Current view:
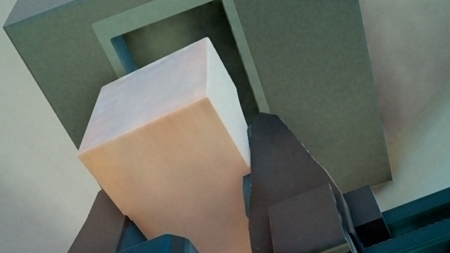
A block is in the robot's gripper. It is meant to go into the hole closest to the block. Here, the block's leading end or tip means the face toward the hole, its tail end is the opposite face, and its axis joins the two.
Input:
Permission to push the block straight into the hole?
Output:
Not yet. Tilt the block's tail end 6° right, pivoting on its leading end. Roll it 8° clockwise, as seen from its tail end. Shift the block 0.07 cm right and 0.27 cm toward the camera. Then guide it straight in.
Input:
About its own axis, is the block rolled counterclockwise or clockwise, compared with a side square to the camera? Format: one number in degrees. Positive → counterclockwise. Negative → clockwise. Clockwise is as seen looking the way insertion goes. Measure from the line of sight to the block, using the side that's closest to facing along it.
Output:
27
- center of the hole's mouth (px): [205, 114]
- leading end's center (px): [211, 154]
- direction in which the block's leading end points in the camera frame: [-0.04, -0.54, 0.84]
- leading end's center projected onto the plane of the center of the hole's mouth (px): [204, 122]
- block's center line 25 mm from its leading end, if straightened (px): [224, 218]
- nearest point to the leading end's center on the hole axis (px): [212, 146]
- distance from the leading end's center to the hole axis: 0.28 cm
